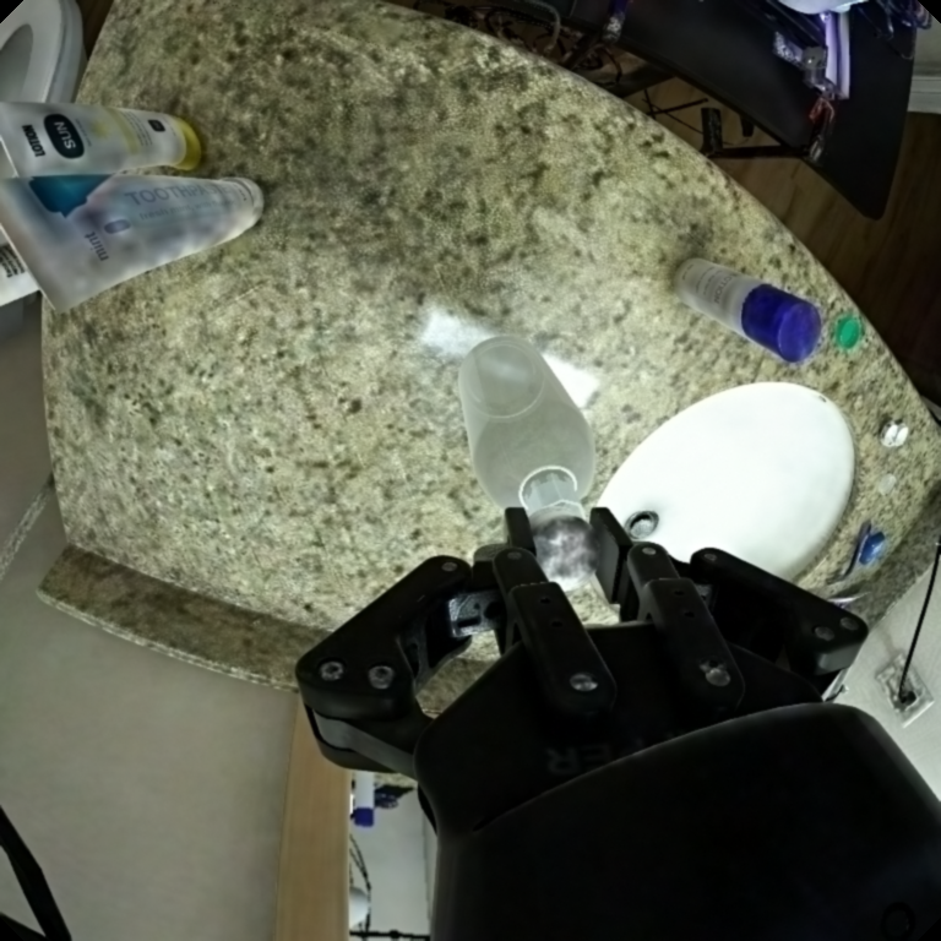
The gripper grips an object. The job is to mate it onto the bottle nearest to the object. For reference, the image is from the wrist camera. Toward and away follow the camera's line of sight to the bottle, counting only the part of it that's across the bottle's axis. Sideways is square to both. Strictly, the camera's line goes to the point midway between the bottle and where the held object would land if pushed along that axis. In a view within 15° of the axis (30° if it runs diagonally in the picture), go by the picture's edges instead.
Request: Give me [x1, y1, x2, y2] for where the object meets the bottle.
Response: [460, 440, 620, 600]
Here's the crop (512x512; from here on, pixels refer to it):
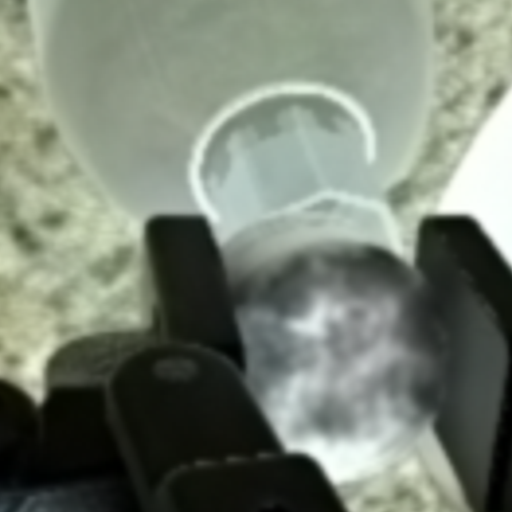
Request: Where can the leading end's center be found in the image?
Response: [300, 323]
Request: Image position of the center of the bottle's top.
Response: [320, 259]
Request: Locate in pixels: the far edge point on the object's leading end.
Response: [341, 421]
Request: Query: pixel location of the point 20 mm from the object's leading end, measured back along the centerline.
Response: [331, 365]
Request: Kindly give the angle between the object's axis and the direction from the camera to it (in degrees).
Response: 17°
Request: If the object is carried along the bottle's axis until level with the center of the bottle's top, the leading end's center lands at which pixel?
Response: [280, 265]
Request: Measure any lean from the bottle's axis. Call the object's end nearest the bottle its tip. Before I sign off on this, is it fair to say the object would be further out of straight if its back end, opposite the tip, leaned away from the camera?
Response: No
